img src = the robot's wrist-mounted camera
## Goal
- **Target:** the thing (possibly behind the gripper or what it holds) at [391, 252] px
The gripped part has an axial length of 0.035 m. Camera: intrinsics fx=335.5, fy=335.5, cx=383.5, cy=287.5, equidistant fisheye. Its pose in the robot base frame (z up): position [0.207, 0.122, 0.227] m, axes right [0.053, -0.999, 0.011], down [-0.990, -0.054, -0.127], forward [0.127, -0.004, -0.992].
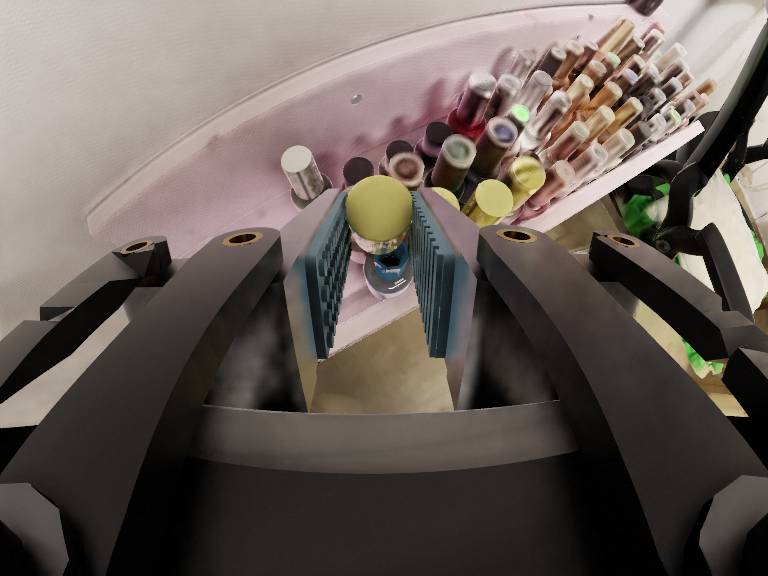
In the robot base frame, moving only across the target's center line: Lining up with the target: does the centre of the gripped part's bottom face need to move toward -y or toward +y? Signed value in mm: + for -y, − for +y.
6
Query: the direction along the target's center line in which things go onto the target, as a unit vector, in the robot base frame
[0.00, 0.00, -1.00]
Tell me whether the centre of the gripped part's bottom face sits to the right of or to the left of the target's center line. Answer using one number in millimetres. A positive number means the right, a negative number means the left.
-5
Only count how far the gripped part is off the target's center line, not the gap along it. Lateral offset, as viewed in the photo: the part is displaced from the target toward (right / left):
Left
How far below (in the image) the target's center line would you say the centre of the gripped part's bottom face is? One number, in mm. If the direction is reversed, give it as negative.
-5
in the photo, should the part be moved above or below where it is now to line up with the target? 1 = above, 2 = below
2
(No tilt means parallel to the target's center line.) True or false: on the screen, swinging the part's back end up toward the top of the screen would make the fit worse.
False
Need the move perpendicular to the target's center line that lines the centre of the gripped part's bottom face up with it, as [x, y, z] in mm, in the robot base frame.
[-5.1, -5.7, 0.0]
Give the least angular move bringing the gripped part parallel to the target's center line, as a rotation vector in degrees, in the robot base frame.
[-1, 7, 0]
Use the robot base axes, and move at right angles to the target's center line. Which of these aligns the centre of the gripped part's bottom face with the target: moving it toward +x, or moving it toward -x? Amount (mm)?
5 mm -x
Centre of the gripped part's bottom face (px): (379, 228)
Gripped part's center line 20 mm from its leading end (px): (379, 217)
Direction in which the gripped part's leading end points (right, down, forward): [-0.02, 0.00, 1.00]
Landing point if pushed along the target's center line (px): (379, 241)
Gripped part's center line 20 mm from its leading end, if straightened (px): (378, 210)
